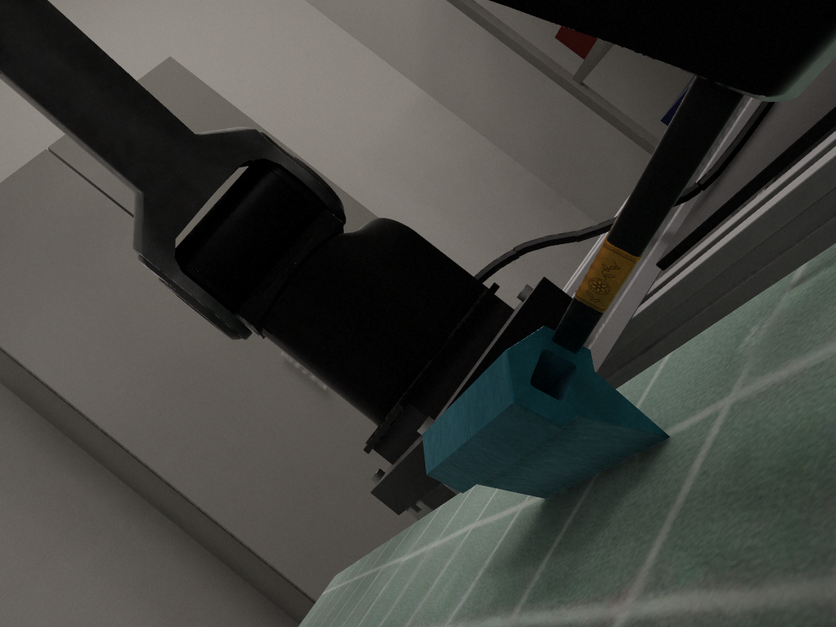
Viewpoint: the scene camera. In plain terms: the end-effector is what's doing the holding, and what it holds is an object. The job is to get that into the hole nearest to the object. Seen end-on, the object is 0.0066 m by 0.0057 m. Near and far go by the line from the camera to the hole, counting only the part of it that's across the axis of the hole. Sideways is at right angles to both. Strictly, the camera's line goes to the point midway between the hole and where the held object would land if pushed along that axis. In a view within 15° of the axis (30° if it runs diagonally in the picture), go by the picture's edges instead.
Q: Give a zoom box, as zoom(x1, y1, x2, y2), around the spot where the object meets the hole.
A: zoom(450, 220, 670, 440)
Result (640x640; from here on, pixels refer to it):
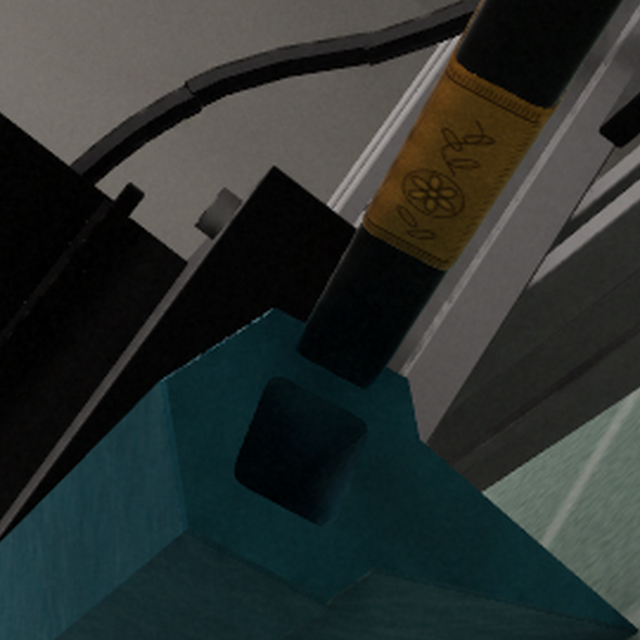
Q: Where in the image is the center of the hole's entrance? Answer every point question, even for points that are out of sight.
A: (301, 450)
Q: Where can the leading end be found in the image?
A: (349, 336)
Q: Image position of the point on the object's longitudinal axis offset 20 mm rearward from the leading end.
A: (437, 189)
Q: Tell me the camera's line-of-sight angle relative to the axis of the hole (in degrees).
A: 31.5
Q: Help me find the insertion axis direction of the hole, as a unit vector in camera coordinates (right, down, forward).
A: [-0.26, 0.40, 0.88]
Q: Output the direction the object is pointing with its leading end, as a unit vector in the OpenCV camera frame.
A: [-0.07, 0.42, 0.90]
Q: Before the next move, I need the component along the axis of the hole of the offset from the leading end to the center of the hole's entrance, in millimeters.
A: 4.4
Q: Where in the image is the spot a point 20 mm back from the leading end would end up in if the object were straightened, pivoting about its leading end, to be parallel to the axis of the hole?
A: (504, 199)
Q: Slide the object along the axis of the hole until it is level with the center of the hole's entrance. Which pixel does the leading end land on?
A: (320, 362)
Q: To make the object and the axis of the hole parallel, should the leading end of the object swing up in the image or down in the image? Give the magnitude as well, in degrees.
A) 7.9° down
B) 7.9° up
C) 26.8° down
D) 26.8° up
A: B
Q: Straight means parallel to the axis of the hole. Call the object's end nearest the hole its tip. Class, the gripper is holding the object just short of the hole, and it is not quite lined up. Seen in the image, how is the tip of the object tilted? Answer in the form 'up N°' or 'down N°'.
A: down 7.9°
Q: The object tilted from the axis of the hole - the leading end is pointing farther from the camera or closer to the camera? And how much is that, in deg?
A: 7.8° farther
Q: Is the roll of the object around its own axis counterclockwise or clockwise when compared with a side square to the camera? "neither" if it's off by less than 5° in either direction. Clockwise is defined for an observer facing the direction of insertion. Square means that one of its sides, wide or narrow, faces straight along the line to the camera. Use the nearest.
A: neither
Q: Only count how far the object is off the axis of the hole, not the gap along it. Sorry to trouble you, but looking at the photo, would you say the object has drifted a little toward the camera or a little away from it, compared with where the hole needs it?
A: away
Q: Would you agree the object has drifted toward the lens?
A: No
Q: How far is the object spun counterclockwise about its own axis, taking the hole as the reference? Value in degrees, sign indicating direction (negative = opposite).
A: -6.3
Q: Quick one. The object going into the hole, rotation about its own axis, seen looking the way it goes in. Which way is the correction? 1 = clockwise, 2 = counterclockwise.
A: 2
